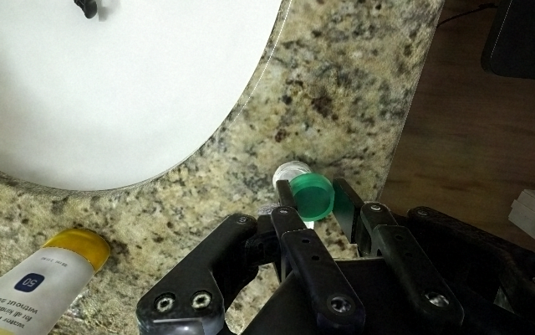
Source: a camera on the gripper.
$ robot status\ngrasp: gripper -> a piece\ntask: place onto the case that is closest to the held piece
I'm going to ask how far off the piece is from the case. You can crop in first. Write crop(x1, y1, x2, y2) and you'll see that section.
crop(250, 110, 350, 210)
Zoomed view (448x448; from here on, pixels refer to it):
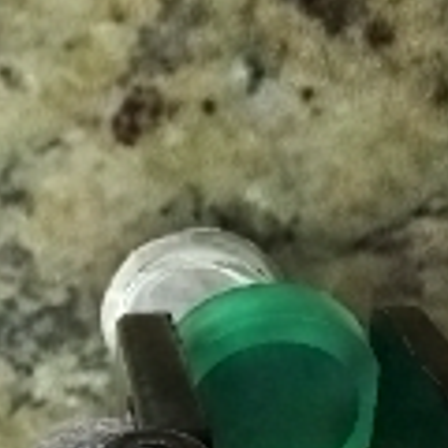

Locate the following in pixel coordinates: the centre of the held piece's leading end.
[260, 374]

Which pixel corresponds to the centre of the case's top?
[200, 335]

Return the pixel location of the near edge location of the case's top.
[186, 260]

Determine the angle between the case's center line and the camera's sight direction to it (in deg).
26

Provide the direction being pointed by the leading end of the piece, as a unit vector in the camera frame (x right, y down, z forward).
[-0.06, -0.50, 0.86]

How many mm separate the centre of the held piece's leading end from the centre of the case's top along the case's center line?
28.3 mm

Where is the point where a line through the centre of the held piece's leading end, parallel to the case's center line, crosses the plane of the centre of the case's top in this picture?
[242, 291]

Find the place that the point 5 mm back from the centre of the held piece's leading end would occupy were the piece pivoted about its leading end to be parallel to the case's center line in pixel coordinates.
[264, 392]

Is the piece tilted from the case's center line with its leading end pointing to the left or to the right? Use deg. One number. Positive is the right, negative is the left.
-3

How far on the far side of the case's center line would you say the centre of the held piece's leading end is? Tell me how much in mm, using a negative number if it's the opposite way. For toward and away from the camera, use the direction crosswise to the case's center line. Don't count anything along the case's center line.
-6.4

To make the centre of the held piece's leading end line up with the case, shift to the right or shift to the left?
left

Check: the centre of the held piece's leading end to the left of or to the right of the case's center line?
right

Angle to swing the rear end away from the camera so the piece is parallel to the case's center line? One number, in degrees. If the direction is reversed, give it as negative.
-8

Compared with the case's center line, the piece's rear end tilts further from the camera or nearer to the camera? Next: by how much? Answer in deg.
8° further

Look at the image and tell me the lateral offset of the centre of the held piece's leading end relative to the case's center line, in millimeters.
10.1
